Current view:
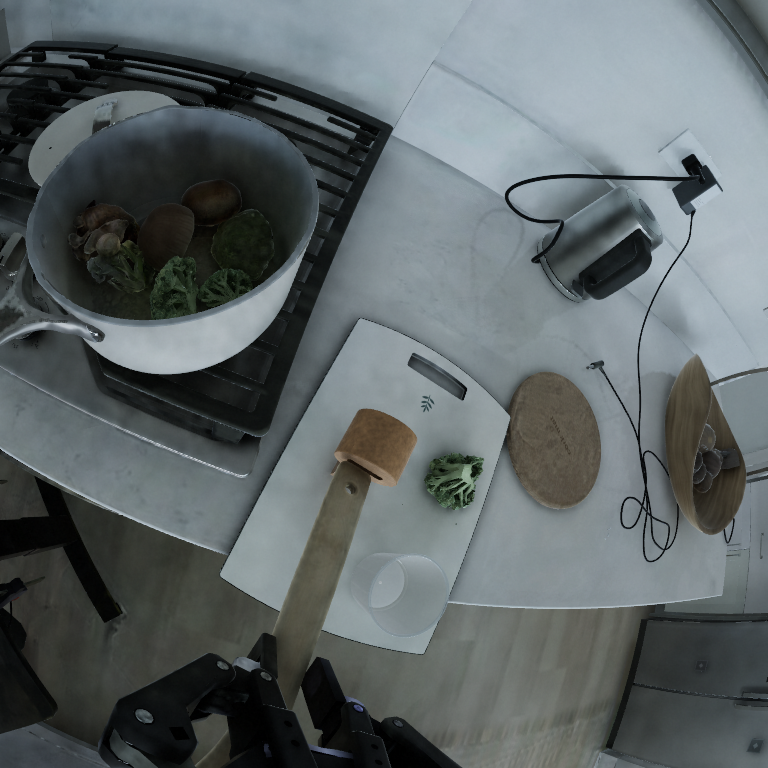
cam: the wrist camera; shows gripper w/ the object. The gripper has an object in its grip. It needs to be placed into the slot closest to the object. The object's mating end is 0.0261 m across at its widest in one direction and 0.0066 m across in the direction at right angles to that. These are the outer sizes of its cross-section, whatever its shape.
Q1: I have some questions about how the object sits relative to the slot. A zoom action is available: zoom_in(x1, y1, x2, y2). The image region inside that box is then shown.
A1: zoom_in(280, 400, 480, 600)
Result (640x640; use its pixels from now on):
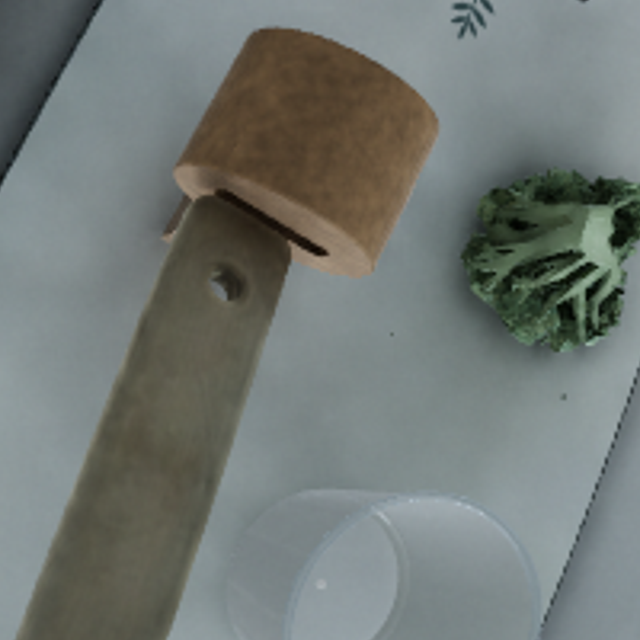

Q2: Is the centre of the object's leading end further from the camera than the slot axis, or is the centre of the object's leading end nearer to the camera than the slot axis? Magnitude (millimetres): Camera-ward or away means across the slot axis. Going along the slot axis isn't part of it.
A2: Can't tell exactly from this view: probably between 9 mm nearer and 4 mm further. I'd look again from closer, or from another side.

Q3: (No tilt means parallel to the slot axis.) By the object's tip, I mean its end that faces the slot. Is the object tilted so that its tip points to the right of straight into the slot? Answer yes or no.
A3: no

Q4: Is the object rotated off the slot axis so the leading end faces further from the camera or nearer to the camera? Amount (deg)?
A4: further, 23 degrees

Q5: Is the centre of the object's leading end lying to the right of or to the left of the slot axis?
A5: left

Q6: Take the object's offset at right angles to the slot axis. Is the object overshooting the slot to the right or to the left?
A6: left
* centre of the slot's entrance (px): (271, 223)
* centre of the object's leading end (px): (245, 218)
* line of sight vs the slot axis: 76 degrees
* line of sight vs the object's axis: 53 degrees
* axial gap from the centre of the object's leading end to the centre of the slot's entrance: 2 mm
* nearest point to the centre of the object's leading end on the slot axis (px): (267, 232)
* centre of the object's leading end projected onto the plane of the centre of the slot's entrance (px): (249, 209)
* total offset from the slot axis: 6 mm
